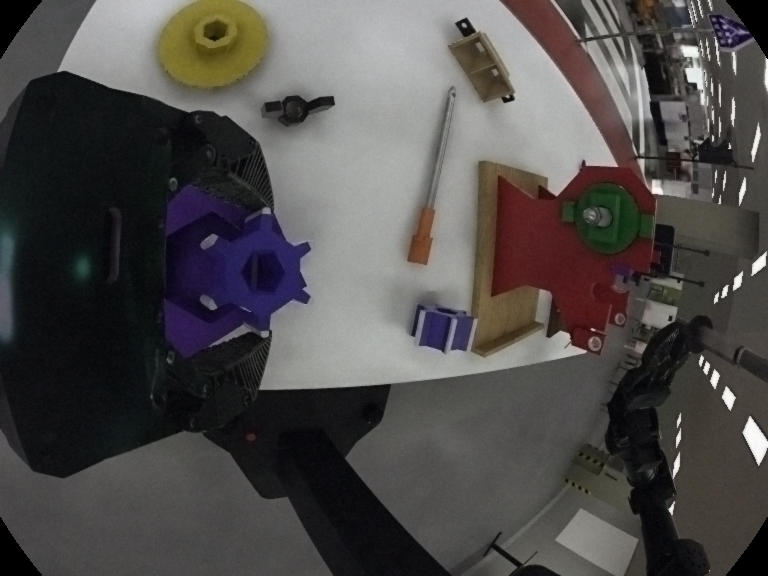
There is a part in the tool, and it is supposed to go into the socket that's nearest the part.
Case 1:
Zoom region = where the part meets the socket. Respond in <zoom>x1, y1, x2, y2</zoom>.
<zoom>90, 130, 380, 420</zoom>
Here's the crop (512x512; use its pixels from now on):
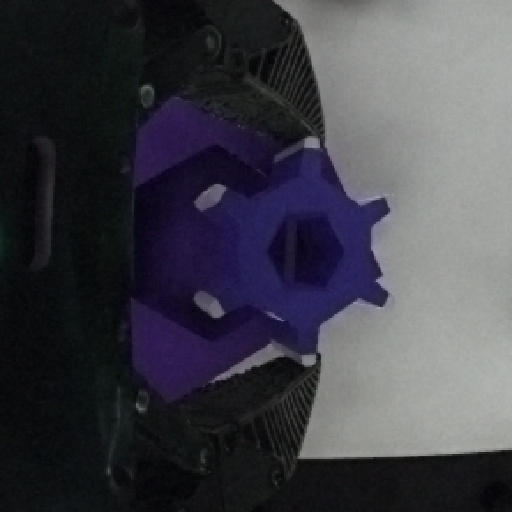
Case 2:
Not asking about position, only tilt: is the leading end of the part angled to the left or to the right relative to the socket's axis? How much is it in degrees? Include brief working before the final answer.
Leading end at (276, 251)
30 mm back along its center line: (301, 251)
If it were straight, that would be at (290, 267)
The difference has a component of 12.4 px to the right
At about 3.03 px/mm, that's 12.4 / 3.03 = 4.1 mm
Its rear end leans asin(4.1 / 30) = 8° that way, so its leading end points to the left
Answer: 8 degrees left
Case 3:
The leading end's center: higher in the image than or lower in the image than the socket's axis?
Lower
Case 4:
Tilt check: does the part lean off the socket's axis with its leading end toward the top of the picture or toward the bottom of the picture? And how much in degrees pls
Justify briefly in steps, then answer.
Leading end at (276, 251)
30 mm back along its center line: (301, 251)
If it were straight, that would be at (290, 267)
The difference has a component of 14.4 px toward the top of the picture
At about 3.08 px/mm, that's 14.4 / 3.08 = 4.7 mm
Its rear end leans asin(4.7 / 30) = 9° that way, so its leading end points toward the bottom of the picture
Answer: 9 degrees down
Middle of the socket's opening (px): (212, 245)
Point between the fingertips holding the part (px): (320, 251)
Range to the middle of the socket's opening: 21.3 cm
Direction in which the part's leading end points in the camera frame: [-0.66, -0.05, 0.75]
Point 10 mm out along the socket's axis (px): (213, 250)
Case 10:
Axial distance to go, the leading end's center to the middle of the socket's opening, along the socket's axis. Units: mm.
Can't tell exactly when looking along the axis: probably 0 to 14 mm. A look from the side would settle it.
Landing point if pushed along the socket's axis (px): (272, 246)
